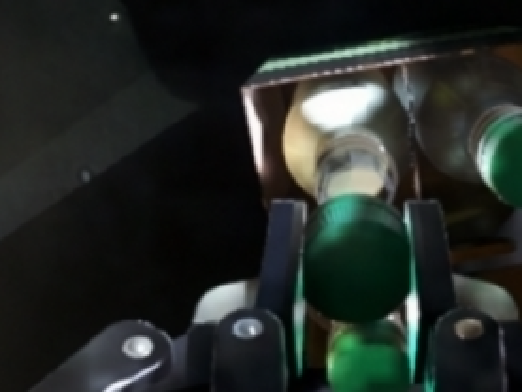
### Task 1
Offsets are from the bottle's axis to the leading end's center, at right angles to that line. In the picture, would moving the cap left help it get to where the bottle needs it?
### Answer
No

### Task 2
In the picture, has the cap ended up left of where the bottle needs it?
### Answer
Yes

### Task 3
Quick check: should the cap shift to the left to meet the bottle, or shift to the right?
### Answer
It should shift to the right.

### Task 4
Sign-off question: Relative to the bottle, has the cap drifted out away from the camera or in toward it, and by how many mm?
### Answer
Out away from the camera, 2 mm

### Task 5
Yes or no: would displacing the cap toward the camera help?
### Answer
Yes

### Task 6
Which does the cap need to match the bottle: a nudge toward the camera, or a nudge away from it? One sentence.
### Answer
It needs a nudge toward the camera.
